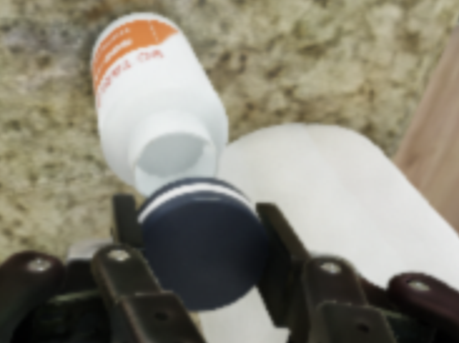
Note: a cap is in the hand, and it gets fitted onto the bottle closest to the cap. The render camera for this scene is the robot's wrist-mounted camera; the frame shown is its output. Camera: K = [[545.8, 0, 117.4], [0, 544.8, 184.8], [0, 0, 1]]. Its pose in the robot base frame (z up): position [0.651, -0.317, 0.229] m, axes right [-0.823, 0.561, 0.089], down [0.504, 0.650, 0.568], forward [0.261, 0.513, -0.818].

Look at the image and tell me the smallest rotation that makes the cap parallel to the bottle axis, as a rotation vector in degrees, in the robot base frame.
[-10, 2, 0]
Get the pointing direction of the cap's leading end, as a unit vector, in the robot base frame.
[0.03, 0.17, -0.99]
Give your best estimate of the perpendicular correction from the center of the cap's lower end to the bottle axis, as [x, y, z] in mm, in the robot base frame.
[-1.1, -1.9, 0.0]
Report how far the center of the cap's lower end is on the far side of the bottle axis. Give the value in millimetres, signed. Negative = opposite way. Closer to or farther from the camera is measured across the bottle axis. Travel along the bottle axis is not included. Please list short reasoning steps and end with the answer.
Leading end at (194, 233), bottle at (175, 169)
Gap along the axis ≈ 33.2 mm
Pushed straight on, it lands at (175, 174)
Its miss has a component of 4.9 px to the far side
Scale that way ≈ 2.27 px/mm
Offset = 4.9 / 2.27 = 2.2 mm
=> 2.2
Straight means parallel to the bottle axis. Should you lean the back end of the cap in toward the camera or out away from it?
away
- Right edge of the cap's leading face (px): (256, 215)
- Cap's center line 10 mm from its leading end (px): (199, 251)
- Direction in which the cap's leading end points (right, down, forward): [-0.02, -0.44, 0.90]
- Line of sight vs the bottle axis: 35°
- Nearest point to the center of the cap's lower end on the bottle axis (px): (194, 228)
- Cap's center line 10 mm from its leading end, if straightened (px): (201, 255)
